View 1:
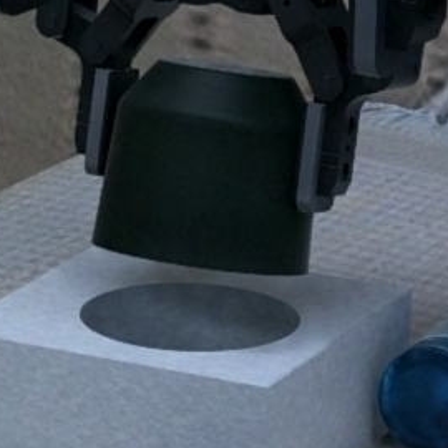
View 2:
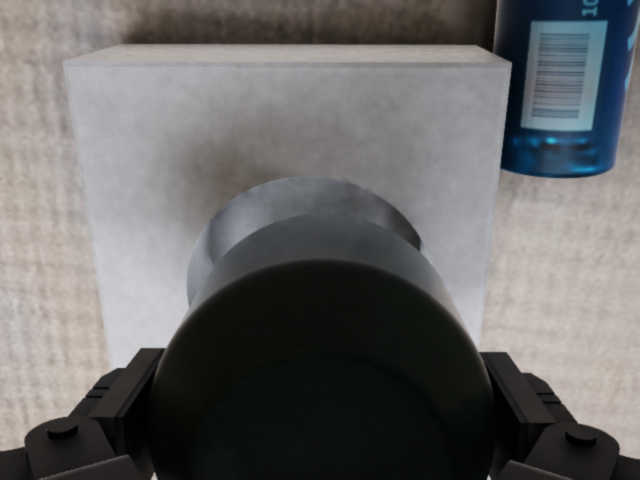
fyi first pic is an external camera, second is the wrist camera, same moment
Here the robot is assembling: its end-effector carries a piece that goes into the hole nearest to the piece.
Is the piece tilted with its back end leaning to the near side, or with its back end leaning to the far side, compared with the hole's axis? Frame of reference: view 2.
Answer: near side
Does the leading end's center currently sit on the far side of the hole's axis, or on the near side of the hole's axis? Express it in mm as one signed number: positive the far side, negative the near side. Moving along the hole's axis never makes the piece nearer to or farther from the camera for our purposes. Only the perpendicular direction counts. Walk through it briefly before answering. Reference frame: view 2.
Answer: View 2: leading end at [323, 348], hole at [309, 295]
View 1: leading end at [199, 257], hole at [189, 316]
Let g be the gap along the axis, d the offset away from view 2's camera, and s the offset to the right in view 2
s ≈ 5.2 mm
In view 2 it looks 14.4 mm out along the axis: 0.47 g + 0.88 d - 0.03 s = 14.4
In view 1 it looks 20.7 mm out along the axis: 0.95 g - 0.27 d - 0.15 s = 20.7
Solving: g = 23.7 mm, d = 3.9 mm
So: 3.9
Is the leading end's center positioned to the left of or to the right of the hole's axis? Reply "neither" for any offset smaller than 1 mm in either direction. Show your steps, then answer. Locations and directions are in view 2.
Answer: Leading end at [323, 348], hole at [309, 295]
Gap along the axis ≈ 23.7 mm
Pushed straight in, it lands at [325, 307]
Its miss has a component of 16.5 px right
Scale that way ≈ 3.18 px/mm
Offset = 16.5 / 3.18 = 5.2 mm
So: right
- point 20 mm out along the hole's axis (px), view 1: [191, 262]
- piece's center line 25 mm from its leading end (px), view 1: [209, 186]
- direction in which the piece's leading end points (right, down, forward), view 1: [-0.14, 0.98, 0.14]
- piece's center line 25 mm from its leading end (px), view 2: [322, 384]
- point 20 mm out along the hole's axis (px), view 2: [306, 328]
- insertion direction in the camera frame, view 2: [0.03, -0.39, 0.92]
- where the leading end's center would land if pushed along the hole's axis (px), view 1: [197, 322]
